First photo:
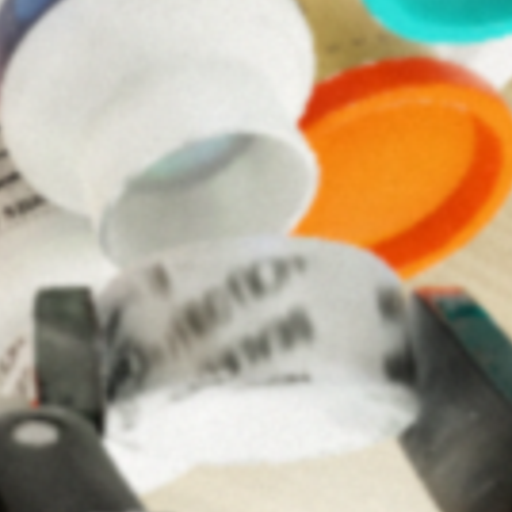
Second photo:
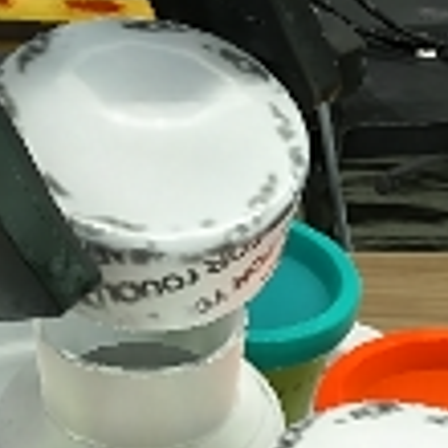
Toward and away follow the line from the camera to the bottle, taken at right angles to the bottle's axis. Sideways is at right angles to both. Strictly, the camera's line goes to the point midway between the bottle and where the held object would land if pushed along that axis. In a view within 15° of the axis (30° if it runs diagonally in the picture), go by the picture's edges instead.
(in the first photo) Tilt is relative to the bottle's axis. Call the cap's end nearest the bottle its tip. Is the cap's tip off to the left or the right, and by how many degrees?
The right, 17°
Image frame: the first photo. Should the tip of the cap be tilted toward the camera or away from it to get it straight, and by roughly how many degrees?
Away from the camera, 11°
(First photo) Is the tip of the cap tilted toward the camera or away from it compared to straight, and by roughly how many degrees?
Toward the camera, 11°
